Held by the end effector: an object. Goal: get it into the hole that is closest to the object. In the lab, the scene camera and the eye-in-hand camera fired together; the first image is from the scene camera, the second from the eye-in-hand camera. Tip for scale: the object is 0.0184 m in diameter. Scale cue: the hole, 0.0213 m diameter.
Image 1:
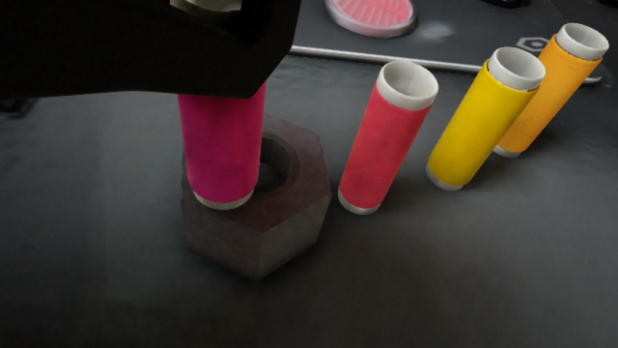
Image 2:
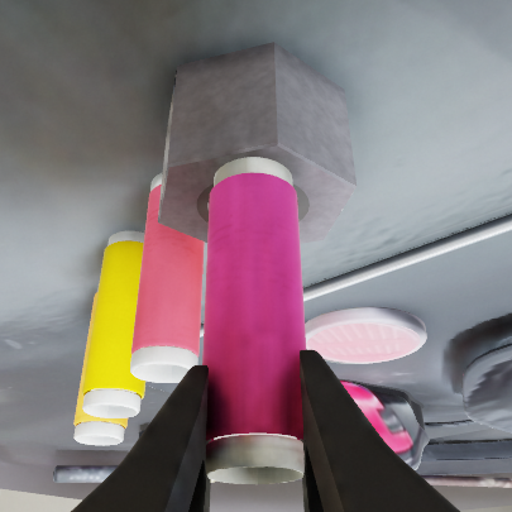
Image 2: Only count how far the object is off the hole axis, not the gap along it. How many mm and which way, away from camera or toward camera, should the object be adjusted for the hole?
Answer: 13.0 mm away from the camera.
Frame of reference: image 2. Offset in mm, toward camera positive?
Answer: 13.0 mm
